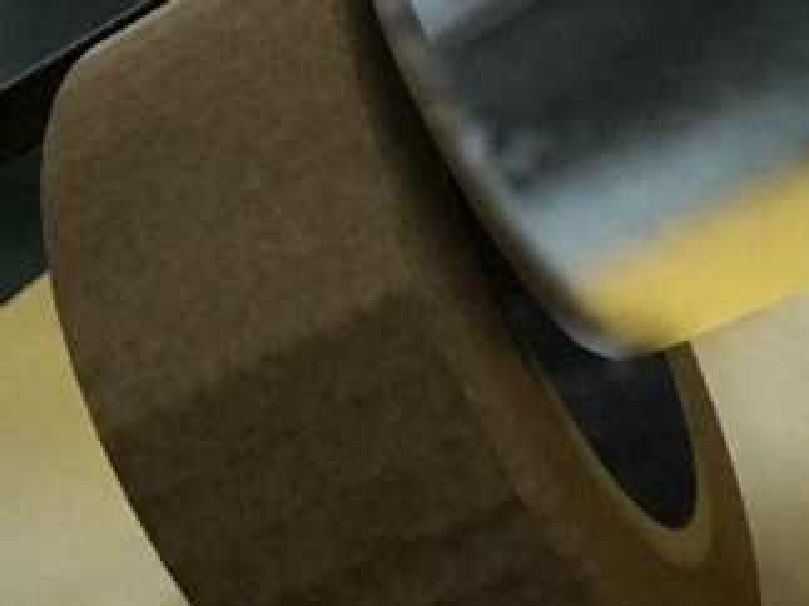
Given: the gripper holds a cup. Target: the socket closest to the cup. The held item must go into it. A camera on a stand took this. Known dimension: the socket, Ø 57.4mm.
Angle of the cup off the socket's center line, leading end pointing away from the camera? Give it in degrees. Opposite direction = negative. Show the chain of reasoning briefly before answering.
Leading end at (490, 147)
20 mm back along its center line: (665, 49)
If it were straight, that would be at (668, 56)
The difference has a component of 1.7 px away from the camera
At about 1.39 px/mm, that's 1.7 / 1.39 = 1.2 mm
Its tail end leans asin(1.2 / 20) = 3° that way, so its leading end points towards the camera
So: -3

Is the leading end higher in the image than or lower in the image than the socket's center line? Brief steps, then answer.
Leading end at (490, 147), socket at (589, 301)
Gap along the axis ≈ 1.9 mm
Pushed straight in, it lands at (474, 155)
Its miss has a component of 180.4 px up in the image
Scale that way ≈ 9.36 px/mm
Offset = 180.4 / 9.36 = 19.3 mm
So: Higher

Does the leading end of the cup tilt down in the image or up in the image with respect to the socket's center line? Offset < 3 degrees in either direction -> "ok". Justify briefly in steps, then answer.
Leading end at (490, 147)
20 mm back along its center line: (665, 49)
If it were straight, that would be at (668, 56)
The difference has a component of 8.2 px up in the image
At about 10.63 px/mm, that's 8.2 / 10.63 = 0.8 mm
Its tail end leans asin(0.8 / 20) = 2° that way, so its leading end points down in the image
So: ok

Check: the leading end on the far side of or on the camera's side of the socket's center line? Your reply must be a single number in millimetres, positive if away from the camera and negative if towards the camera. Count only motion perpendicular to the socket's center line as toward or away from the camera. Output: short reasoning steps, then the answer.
Leading end at (490, 147), socket at (589, 301)
Gap along the axis ≈ 1.9 mm
Pushed straight in, it lands at (474, 155)
Its miss has a component of 39.9 px towards the camera
Scale that way ≈ 2.32 px/mm
Offset = 39.9 / 2.32 = 17.2 mm
So: -17.2

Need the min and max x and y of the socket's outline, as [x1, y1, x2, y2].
[457, 69, 696, 528]

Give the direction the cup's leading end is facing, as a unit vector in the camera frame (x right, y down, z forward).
[-0.88, 0.43, 0.21]

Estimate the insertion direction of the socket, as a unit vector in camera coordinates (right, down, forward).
[-0.89, 0.38, 0.26]
